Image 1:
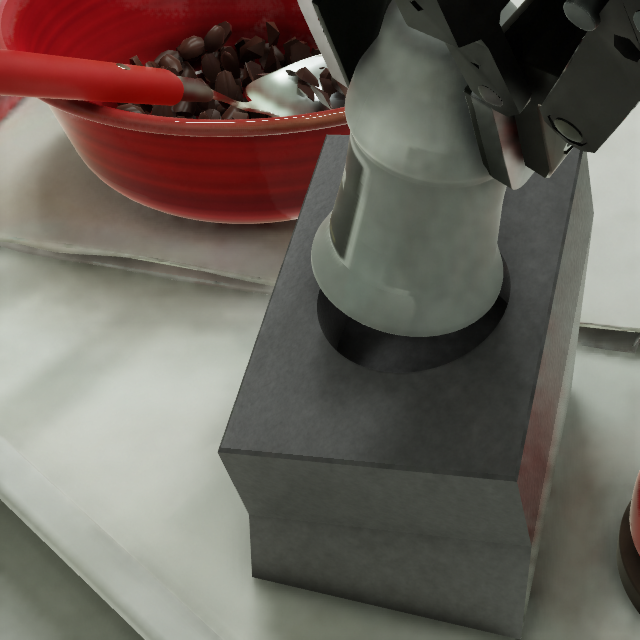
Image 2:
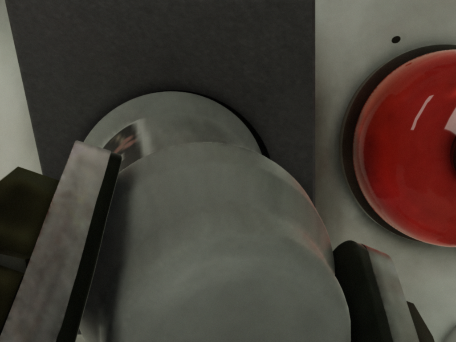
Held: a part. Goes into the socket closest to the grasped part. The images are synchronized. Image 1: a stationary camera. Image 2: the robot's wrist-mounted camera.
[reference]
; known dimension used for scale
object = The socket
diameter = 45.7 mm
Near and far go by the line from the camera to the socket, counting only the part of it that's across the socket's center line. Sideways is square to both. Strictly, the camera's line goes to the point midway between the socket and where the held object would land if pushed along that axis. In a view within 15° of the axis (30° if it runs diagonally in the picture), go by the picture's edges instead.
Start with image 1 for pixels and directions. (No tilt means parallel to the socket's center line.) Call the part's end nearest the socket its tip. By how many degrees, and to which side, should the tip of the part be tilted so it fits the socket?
19° to the right
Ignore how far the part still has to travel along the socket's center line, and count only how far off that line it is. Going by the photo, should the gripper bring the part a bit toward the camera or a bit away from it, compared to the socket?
A bit toward the camera, 2.0 mm.
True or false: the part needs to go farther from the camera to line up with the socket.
False
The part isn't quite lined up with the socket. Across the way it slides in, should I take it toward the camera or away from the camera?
toward
